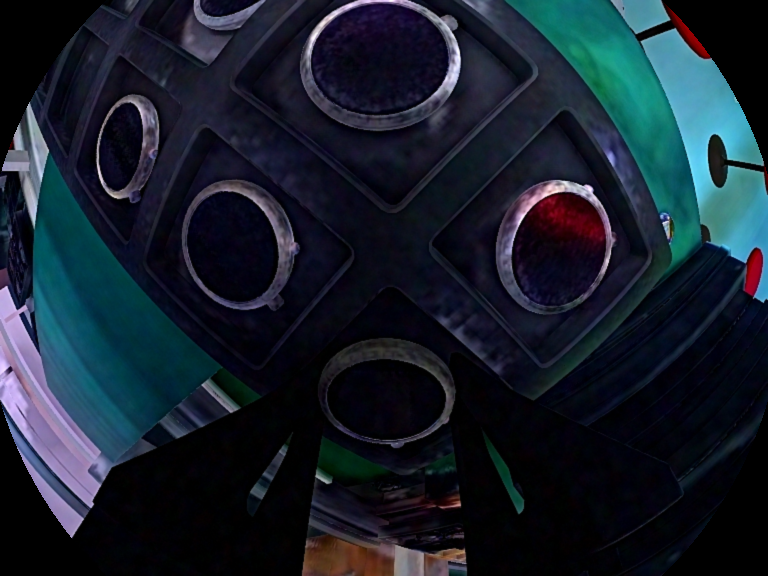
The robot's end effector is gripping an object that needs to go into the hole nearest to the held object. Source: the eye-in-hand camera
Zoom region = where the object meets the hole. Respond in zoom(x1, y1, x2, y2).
zoom(160, 120, 580, 540)
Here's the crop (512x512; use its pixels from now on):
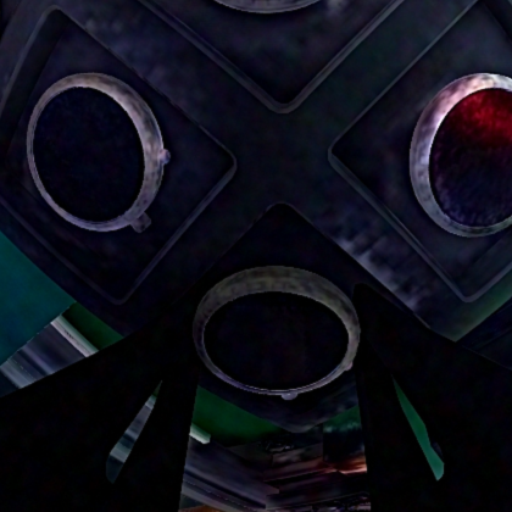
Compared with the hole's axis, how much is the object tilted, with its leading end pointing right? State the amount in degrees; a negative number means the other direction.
-1
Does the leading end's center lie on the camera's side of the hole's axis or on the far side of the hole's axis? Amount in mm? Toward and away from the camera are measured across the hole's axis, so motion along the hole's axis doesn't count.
5.6 mm to the camera's side
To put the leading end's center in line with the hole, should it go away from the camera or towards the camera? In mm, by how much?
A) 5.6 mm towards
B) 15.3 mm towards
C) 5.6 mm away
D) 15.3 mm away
C
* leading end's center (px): (276, 329)
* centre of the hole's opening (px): (291, 338)
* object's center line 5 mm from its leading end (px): (275, 341)
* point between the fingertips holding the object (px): (276, 306)
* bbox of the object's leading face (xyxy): [198, 262, 355, 377]
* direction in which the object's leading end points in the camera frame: [0.04, -0.37, 0.93]
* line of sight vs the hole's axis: 45 degrees
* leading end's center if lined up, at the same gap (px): (290, 343)
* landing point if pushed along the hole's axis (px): (276, 324)
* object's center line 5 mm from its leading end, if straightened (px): (275, 341)
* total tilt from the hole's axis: 1 degree
